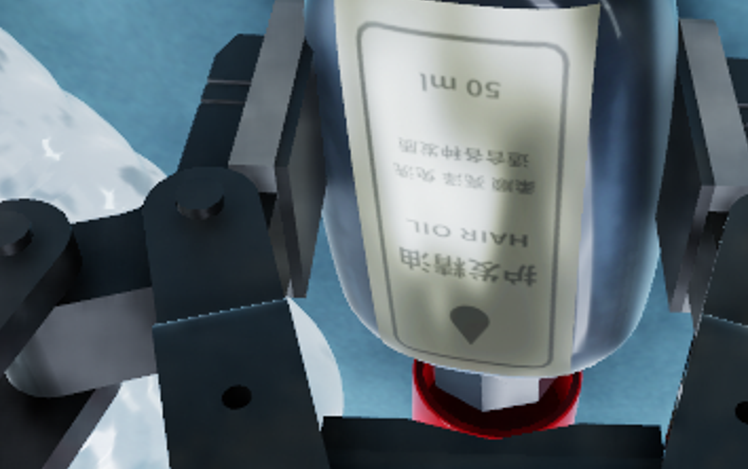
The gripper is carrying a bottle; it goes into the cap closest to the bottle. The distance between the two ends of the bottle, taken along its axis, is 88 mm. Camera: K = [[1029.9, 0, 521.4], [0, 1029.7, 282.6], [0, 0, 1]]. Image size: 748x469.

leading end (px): x=496, y=353
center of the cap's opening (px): x=498, y=368
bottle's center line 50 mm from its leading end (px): x=493, y=148
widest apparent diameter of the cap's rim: 149 px
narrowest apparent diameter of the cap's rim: 117 px
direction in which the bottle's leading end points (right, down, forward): [-0.01, 0.65, 0.76]
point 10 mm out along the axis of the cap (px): x=501, y=334
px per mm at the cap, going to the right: 5.4
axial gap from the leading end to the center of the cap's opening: 2.2 mm
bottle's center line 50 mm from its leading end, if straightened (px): x=519, y=144

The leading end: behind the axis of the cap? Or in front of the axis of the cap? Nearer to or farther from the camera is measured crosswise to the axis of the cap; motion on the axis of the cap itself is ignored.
behind

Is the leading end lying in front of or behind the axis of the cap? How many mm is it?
behind, 1.8 mm

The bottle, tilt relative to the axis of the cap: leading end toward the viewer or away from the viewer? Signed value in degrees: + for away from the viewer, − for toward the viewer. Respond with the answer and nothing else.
1.6

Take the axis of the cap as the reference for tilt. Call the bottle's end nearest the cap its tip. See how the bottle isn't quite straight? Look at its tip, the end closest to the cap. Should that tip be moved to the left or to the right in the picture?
Left

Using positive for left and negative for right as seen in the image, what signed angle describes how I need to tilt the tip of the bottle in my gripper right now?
4.2°
